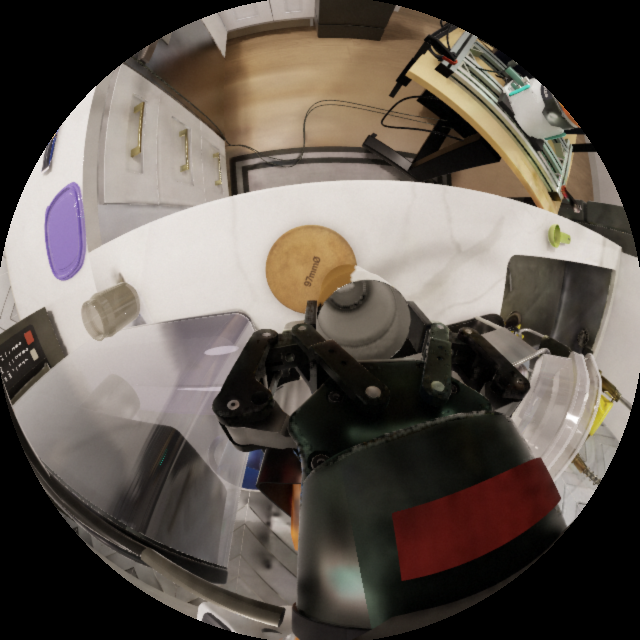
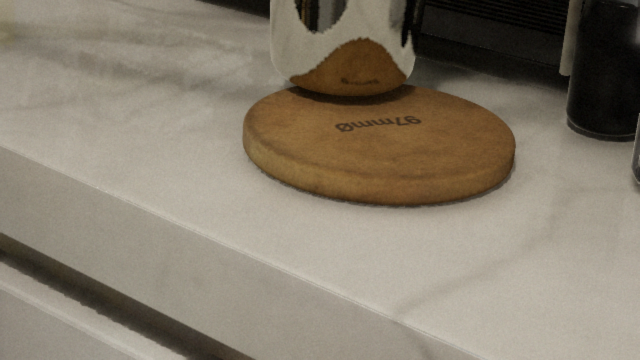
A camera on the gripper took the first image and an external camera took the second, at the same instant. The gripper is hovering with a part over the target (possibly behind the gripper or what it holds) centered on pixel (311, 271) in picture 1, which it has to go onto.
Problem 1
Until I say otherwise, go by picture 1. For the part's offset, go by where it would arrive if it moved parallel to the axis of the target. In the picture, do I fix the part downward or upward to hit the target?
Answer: Fix it upward in the picture.
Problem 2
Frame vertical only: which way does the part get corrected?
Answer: Toward the top
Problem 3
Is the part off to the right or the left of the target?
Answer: It's off to the right.
